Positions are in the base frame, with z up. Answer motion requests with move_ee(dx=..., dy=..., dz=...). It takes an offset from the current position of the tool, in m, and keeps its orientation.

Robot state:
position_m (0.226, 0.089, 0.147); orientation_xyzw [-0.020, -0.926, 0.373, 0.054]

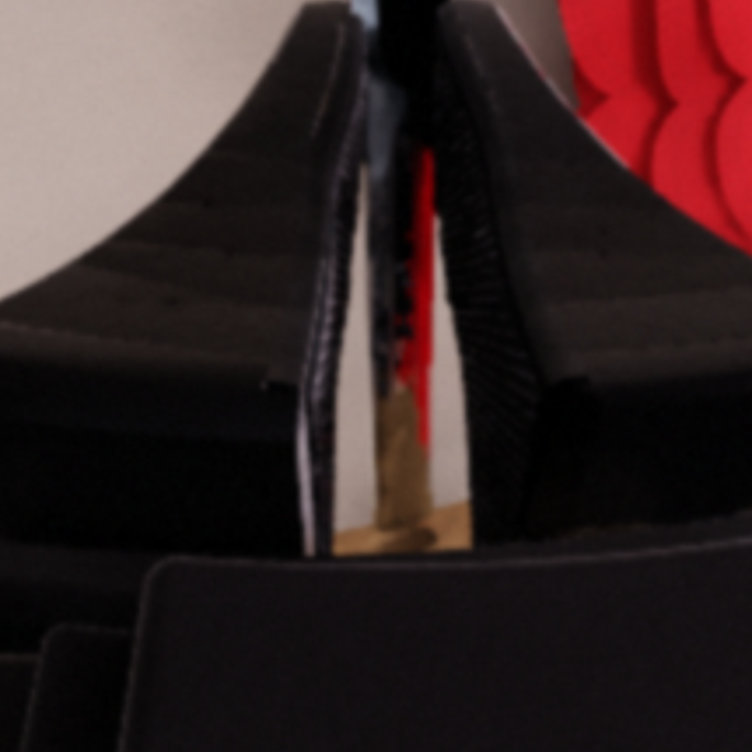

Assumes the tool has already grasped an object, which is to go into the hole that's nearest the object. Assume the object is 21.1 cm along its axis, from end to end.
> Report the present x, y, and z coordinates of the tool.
(0.226, 0.089, 0.147)
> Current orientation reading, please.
[-0.020, -0.926, 0.373, 0.054]
